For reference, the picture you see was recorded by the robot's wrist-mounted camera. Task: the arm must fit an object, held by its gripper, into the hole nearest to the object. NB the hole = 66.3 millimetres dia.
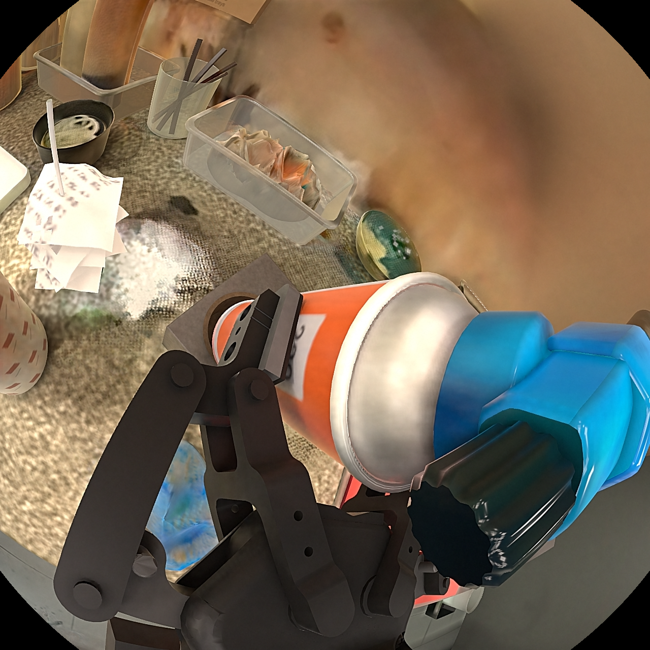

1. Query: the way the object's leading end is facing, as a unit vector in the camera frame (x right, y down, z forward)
[-0.53, -0.03, 0.85]
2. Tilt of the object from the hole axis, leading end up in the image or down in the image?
Up
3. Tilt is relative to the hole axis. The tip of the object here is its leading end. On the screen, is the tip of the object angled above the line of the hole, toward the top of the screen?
Yes
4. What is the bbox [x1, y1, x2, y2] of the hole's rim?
[207, 296, 281, 372]
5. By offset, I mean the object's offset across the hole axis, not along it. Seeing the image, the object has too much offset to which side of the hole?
The right
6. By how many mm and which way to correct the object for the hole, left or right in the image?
1.3 mm left
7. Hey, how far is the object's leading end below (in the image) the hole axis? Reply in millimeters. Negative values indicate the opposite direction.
+12.2
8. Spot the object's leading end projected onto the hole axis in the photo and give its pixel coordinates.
[253, 327]
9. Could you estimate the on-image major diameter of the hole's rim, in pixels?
79 px
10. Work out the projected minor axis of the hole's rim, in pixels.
71 px
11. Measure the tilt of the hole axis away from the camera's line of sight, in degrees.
26°
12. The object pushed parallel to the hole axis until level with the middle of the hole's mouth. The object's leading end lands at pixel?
[246, 347]
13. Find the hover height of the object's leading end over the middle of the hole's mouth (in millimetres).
16.2 mm
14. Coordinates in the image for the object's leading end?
[253, 342]
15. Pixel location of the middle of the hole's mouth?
[246, 333]
